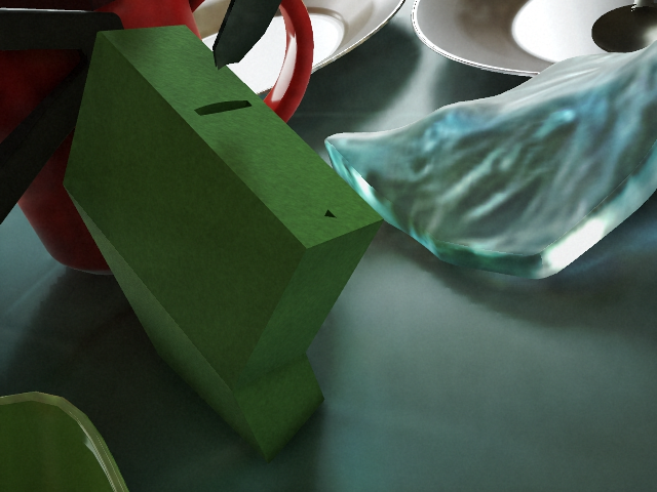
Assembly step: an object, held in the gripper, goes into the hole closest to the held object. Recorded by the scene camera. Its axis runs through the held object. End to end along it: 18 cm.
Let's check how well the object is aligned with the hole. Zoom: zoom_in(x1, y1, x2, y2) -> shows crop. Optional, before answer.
zoom_in(130, 0, 290, 160)
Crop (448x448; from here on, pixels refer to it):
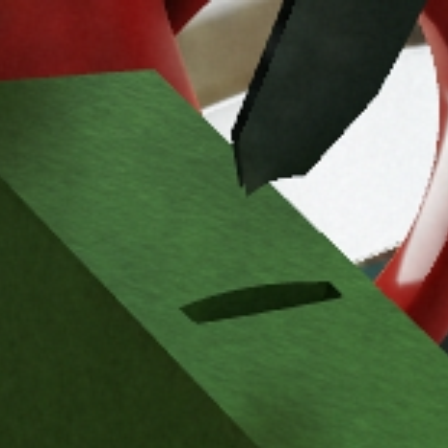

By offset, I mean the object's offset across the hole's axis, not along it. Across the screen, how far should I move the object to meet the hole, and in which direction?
3 mm to the right

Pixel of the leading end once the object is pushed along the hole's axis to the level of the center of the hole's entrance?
[247, 243]

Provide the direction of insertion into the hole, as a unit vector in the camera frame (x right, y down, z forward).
[-0.38, 0.69, 0.61]

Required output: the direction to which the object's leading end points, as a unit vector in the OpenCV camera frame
[-0.41, 0.43, 0.81]

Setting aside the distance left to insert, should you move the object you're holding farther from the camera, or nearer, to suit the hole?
Nearer

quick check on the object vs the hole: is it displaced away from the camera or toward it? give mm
away from the camera, 7 mm

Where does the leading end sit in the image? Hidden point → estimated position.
[270, 179]

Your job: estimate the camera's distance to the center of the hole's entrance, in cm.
18.0 cm

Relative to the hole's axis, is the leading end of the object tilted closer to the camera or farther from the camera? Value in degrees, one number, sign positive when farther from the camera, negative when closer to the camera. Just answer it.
18.6

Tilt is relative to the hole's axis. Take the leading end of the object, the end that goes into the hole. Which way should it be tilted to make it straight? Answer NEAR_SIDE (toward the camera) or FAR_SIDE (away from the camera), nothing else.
NEAR_SIDE

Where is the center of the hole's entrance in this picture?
[261, 299]

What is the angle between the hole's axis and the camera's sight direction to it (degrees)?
58.2 degrees

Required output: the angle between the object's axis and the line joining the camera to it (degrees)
42.6 degrees

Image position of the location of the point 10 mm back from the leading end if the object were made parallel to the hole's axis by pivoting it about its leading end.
[308, 73]

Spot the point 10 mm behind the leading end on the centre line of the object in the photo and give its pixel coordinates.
[309, 100]
